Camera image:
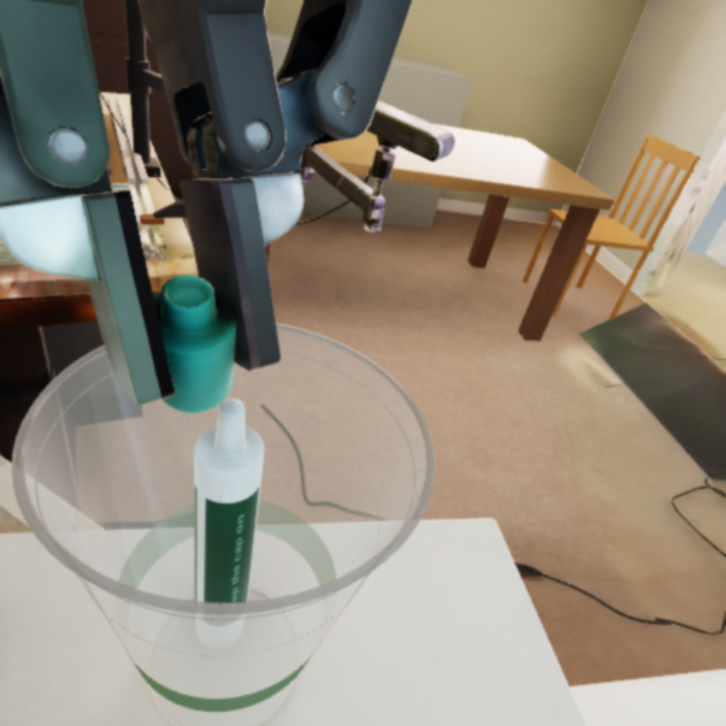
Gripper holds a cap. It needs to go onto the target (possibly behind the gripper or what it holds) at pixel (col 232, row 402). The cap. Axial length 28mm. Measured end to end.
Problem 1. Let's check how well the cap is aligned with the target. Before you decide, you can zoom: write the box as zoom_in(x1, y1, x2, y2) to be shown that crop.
zoom_in(110, 270, 300, 460)
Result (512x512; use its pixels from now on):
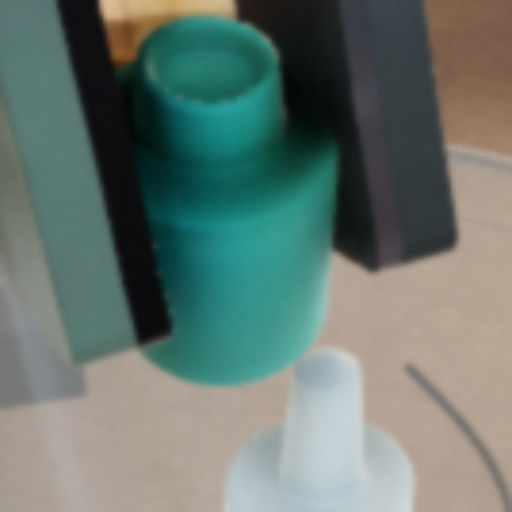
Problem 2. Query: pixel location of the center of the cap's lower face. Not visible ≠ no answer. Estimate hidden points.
[225, 302]
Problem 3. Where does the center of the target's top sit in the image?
[328, 357]
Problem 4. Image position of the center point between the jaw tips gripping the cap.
[233, 271]
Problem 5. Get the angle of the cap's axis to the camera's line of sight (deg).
39.0°
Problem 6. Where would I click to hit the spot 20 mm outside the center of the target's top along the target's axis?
[338, 174]
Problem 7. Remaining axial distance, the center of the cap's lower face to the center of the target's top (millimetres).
7.9 mm
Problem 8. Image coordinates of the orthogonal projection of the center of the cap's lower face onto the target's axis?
[332, 289]
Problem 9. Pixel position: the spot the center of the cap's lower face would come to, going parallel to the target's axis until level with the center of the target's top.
[224, 373]
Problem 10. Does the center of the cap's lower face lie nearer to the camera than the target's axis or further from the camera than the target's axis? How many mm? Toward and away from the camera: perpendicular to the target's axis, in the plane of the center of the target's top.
nearer, 2.2 mm
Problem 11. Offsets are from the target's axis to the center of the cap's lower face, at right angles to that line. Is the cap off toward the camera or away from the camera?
toward the camera
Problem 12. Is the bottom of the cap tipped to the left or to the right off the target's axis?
right
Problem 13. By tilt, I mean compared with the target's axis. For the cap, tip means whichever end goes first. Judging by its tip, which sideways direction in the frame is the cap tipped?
Right
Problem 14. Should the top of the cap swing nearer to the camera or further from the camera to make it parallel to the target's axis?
further
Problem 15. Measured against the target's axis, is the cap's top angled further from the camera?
no
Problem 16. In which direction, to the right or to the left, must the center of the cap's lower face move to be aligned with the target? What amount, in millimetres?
right, 8.9 mm
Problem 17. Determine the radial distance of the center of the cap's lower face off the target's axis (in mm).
9.2 mm
